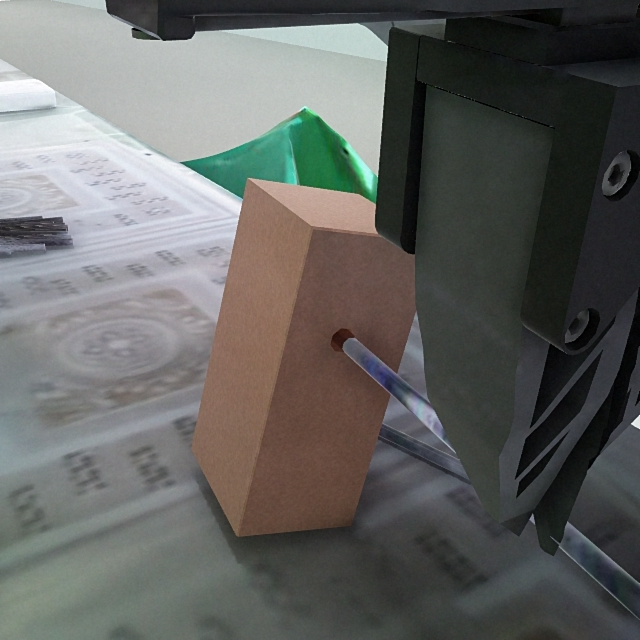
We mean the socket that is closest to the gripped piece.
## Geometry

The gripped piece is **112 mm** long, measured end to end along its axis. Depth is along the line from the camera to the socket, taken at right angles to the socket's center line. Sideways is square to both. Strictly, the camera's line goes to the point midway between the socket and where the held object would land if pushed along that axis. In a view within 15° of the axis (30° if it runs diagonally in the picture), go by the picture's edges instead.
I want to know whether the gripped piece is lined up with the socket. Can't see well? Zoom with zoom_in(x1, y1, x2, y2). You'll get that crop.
zoom_in(320, 300, 440, 420)
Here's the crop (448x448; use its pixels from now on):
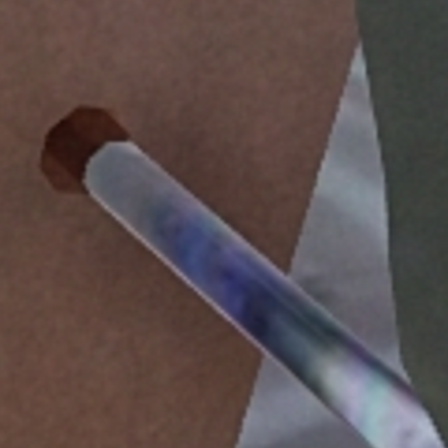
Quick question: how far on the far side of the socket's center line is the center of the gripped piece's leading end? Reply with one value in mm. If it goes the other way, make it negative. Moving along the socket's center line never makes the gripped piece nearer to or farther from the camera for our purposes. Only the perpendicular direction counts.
2
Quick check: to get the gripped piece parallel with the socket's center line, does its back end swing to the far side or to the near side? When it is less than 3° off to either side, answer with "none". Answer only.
Near side
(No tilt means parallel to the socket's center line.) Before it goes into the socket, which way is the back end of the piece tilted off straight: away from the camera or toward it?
The back end is tilted 5° away from the camera.
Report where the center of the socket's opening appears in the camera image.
(84, 149)
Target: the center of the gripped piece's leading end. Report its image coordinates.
(111, 169)
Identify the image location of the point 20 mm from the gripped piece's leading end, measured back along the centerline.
(271, 310)
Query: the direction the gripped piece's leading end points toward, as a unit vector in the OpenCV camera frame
[-0.50, -0.44, 0.75]
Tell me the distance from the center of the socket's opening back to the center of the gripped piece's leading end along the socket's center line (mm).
2
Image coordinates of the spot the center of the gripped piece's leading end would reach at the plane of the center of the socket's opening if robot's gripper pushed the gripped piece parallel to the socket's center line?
(101, 159)
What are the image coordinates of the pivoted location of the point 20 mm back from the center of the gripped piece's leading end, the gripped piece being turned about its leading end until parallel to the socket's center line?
(250, 303)
